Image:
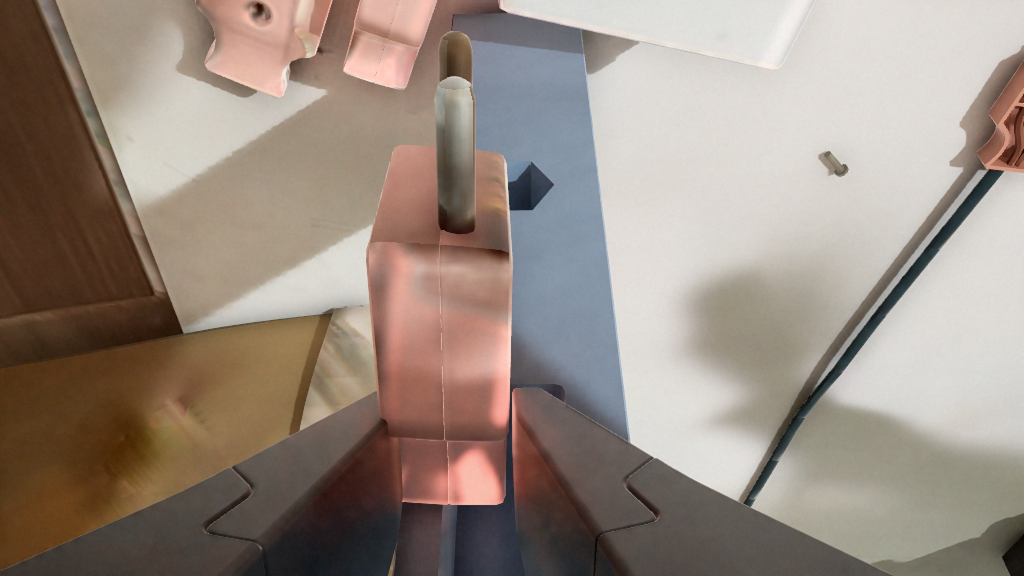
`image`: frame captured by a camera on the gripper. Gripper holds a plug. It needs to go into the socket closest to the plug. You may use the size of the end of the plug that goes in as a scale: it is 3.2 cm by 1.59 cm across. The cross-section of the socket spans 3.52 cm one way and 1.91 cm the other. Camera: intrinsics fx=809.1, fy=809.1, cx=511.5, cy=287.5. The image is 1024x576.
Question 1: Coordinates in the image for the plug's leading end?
(452, 457)

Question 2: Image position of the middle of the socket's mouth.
(507, 477)

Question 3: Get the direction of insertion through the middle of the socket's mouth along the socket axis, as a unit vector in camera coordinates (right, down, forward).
[0.02, 0.70, 0.72]

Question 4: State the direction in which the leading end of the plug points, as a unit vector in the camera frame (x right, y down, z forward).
[-0.03, 0.86, 0.51]

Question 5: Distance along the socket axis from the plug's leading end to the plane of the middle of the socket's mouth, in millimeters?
3 mm

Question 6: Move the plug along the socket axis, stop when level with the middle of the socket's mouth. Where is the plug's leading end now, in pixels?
(454, 470)

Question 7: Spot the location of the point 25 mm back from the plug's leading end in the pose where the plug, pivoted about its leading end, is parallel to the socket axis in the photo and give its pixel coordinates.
(439, 350)

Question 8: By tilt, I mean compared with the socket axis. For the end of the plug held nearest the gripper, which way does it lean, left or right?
right

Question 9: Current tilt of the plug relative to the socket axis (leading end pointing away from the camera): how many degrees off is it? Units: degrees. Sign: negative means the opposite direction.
-15

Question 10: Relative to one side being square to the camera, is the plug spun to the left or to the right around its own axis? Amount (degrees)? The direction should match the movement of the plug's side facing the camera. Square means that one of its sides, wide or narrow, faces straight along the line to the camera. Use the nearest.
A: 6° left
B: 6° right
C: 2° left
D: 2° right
C

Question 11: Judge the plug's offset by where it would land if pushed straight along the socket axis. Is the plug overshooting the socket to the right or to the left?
left

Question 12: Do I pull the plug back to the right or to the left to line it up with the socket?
right

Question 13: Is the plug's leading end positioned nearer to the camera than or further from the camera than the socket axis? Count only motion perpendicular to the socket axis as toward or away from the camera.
further

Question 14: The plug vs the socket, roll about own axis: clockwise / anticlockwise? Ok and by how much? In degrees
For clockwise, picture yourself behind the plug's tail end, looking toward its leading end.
2° anticlockwise

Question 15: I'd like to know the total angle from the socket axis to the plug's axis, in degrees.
15
